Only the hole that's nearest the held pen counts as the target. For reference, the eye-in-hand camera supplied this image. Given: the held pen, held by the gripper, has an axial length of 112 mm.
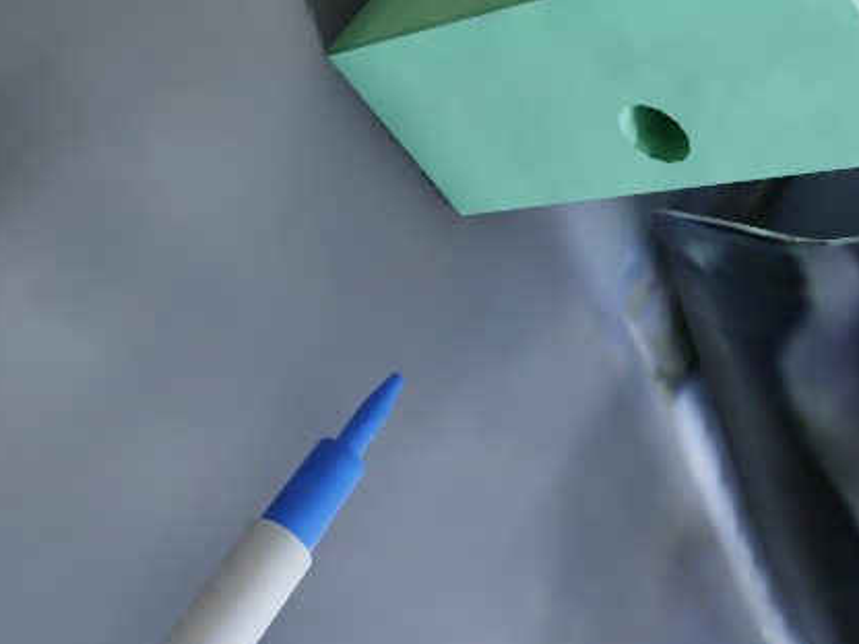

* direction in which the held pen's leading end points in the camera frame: [0.49, -0.62, 0.62]
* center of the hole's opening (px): (654,134)
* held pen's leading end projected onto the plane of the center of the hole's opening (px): (595,99)
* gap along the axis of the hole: 33.6 mm
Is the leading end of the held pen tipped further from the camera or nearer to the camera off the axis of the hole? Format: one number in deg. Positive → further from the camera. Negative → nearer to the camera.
9
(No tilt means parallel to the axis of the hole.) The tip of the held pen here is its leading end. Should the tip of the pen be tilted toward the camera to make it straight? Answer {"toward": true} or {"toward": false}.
{"toward": true}
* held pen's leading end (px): (397,377)
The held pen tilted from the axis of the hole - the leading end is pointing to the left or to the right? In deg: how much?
0 degrees
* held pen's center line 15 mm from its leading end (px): (300,514)
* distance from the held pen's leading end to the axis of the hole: 6.2 mm
